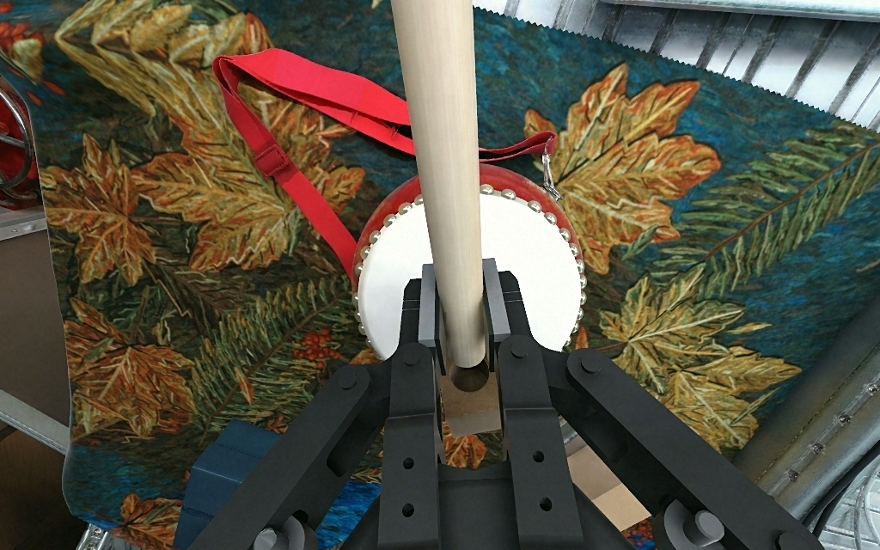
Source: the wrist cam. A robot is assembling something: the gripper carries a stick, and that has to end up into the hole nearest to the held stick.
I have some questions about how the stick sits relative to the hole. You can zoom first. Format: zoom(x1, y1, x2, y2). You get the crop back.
zoom(400, 260, 570, 430)
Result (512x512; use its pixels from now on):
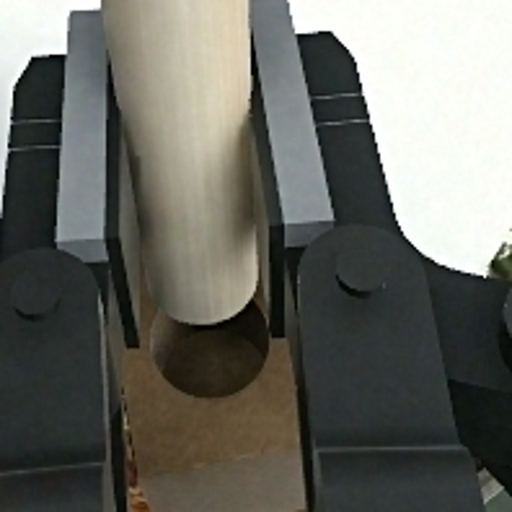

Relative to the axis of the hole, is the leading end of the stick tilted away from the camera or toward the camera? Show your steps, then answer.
If it were straight, the stick would be seen about 22° from end-on
It's seen about 37° from end-on
Its rear end leans 37 - 22 = 15° away from the camera, so its leading end points toward the camera
=> Toward

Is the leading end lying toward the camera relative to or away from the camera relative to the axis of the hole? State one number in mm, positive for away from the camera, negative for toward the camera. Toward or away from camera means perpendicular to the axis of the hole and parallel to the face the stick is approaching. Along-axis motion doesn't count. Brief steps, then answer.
Leading end at [202, 282], hole at [209, 338]
Gap along the axis ≈ 24.6 mm
Pushed straight in, it lands at [211, 343]
Its miss has a component of 5.3 px toward the camera
Scale that way ≈ 6.34 px/mm
Offset = 5.3 / 6.34 = 0.8 mm
=> -0.8

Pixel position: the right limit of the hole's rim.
[268, 330]

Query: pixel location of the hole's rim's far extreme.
[201, 281]

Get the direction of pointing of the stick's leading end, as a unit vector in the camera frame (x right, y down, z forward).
[0.11, 0.75, 0.65]
